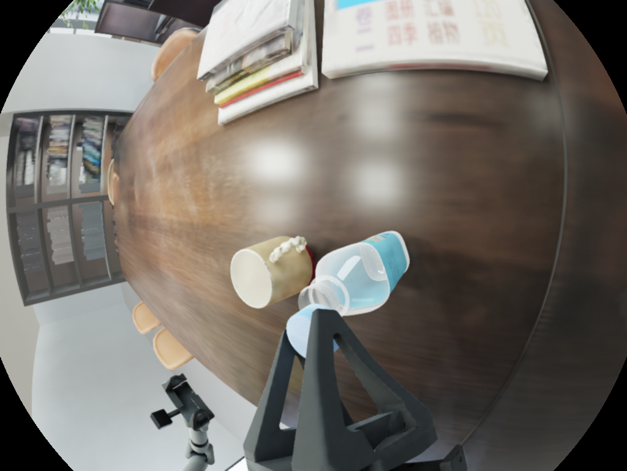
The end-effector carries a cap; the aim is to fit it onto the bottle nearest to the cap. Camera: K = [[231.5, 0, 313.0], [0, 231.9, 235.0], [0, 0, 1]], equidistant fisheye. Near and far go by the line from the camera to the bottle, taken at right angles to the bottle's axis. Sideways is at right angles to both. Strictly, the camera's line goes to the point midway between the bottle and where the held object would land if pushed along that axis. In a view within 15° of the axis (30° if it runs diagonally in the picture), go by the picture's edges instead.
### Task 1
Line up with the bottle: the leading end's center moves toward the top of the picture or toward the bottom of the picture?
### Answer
up

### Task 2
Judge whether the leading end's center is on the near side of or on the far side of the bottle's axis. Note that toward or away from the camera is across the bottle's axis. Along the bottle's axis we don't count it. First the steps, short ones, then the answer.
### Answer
Leading end at (322, 326), bottle at (314, 306)
Gap along the axis ≈ 9.2 mm
Pushed straight on, it lands at (330, 320)
Its miss has a component of 4.3 px to the near side
Scale that way ≈ 1.21 px/mm
Offset = 4.3 / 1.21 = 3.6 mm
Final answer: near side

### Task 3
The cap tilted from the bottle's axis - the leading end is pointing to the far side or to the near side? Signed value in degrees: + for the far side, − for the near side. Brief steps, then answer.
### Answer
Leading end at (322, 326)
10 mm back along its center line: (312, 335)
If it were straight, that would be at (313, 334)
The difference has a component of 0.8 px to the far side
At about 1.24 px/mm, that's 0.8 / 1.24 = 0.6 mm
Its back end leans asin(0.6 / 10) = 3° that way, so its leading end points to the near side
Final answer: -3

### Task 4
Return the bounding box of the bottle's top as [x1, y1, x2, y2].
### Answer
[297, 286, 333, 325]

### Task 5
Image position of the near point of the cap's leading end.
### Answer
(338, 315)

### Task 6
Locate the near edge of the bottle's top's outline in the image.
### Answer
(328, 295)

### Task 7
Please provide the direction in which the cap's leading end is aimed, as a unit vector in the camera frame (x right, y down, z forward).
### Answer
[0.59, -0.18, 0.79]

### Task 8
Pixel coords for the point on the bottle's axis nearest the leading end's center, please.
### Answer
(306, 312)
